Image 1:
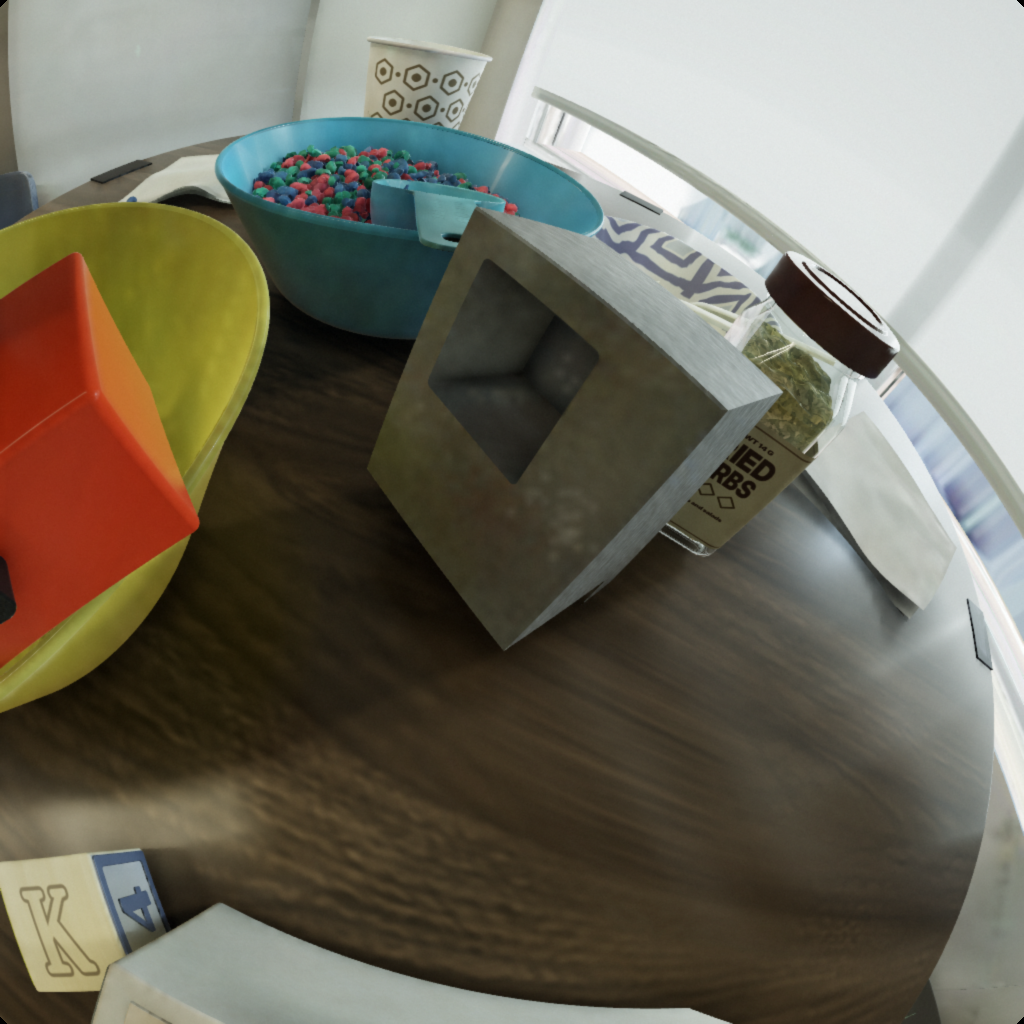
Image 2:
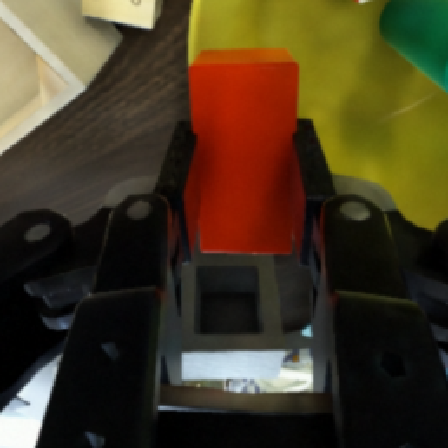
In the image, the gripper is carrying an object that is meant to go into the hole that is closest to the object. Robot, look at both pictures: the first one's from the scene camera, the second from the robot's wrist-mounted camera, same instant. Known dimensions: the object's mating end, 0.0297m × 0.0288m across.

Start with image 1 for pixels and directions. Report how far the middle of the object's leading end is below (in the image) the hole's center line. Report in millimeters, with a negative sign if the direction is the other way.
-5.0
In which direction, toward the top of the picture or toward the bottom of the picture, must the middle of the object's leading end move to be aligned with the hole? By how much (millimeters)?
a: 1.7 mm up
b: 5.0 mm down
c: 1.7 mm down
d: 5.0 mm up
b
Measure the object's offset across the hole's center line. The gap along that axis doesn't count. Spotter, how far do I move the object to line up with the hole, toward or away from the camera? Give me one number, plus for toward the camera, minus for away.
+5.7 mm
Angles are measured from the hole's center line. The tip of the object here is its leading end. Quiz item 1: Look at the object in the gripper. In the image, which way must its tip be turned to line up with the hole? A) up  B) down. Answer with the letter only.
B
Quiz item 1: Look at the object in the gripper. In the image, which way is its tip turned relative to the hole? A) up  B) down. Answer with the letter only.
A
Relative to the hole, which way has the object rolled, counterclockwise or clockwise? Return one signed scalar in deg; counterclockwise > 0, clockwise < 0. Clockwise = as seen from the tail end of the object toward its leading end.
-4
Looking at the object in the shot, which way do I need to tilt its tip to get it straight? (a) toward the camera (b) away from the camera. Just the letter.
b
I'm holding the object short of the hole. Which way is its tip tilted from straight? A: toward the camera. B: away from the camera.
A
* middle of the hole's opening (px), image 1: x=499, y=370
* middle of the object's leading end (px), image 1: x=132, y=389
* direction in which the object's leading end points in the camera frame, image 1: [0.78, -0.49, 0.40]
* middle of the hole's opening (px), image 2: x=227, y=297
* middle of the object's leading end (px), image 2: x=245, y=227
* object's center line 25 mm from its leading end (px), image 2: x=244, y=162
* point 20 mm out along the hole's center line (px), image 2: x=226, y=278
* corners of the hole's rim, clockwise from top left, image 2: x=196, y=266, x=257, y=265, x=263, y=333, x=193, y=334
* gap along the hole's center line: 60.1 mm
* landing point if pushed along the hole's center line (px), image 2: x=244, y=297
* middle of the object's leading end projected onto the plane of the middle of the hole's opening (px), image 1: x=475, y=345
